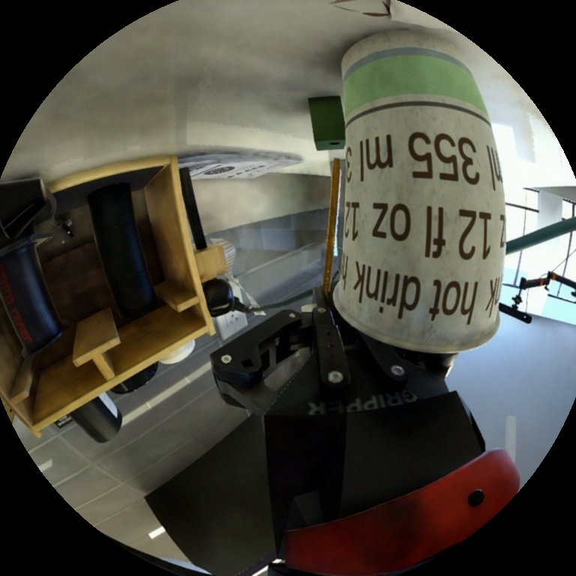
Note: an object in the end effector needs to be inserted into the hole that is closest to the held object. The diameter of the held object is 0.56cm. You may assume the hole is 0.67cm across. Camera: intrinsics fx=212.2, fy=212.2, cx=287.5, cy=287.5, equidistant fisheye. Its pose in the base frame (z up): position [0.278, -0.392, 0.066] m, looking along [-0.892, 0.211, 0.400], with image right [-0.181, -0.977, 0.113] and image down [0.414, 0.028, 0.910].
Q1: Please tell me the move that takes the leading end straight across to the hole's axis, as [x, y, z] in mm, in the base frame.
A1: [0.5, 0.5, 0.0]

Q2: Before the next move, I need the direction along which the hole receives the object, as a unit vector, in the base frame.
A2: [0.00, 0.00, -1.00]

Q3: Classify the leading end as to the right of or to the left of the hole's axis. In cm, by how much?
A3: Right, 0.05 cm

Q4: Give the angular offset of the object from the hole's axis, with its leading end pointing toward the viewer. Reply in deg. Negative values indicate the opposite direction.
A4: 2

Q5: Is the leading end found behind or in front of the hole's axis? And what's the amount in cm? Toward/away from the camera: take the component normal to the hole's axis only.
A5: Hard to tell from this view: probably between 0.90 cm in front and 0.30 cm behind. I'd look again from closer, or from another side.

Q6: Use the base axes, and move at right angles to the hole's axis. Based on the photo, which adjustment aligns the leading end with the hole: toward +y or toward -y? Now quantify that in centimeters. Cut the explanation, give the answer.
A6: +y, 0.05 cm

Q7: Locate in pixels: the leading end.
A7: x=337, y=158

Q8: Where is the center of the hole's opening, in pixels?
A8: x=334, y=143

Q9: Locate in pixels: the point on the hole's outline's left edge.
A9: x=329, y=143

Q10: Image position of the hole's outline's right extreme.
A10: x=339, y=143

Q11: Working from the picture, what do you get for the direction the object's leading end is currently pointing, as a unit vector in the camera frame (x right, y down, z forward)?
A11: [0.02, -0.88, -0.47]

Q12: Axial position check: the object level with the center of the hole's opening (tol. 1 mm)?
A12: No

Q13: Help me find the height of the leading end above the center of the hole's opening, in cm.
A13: 0.99 cm

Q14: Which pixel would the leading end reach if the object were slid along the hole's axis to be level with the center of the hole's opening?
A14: x=335, y=143

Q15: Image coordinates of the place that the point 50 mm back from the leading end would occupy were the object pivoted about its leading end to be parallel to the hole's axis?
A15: x=343, y=233
